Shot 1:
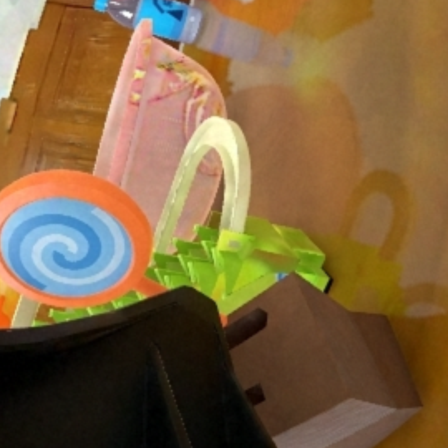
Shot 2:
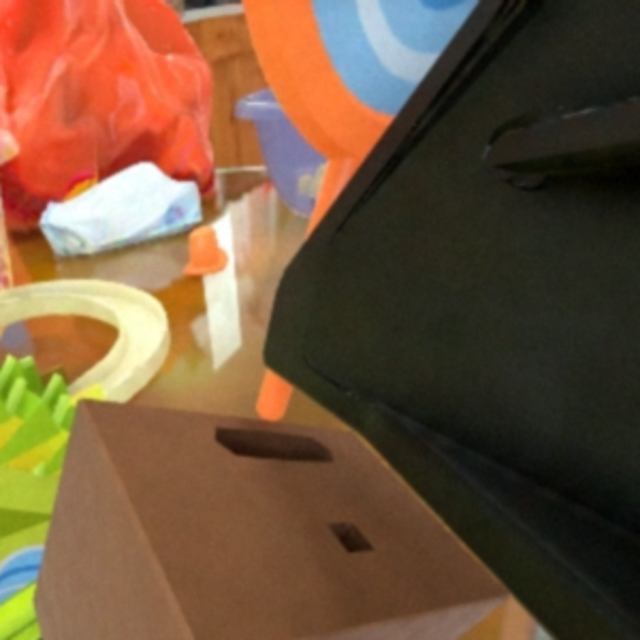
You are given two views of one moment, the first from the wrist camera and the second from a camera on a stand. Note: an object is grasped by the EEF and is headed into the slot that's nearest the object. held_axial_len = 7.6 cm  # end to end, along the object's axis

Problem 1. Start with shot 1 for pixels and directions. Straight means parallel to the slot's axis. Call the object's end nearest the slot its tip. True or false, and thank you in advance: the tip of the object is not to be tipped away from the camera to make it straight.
False
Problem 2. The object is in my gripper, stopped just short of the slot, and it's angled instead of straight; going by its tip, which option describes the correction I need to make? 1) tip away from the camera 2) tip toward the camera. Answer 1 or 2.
1
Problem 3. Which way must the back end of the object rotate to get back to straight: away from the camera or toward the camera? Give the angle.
Toward the camera, 10°
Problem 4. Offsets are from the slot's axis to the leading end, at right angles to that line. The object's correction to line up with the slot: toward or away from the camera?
Toward
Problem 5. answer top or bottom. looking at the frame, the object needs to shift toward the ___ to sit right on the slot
bottom
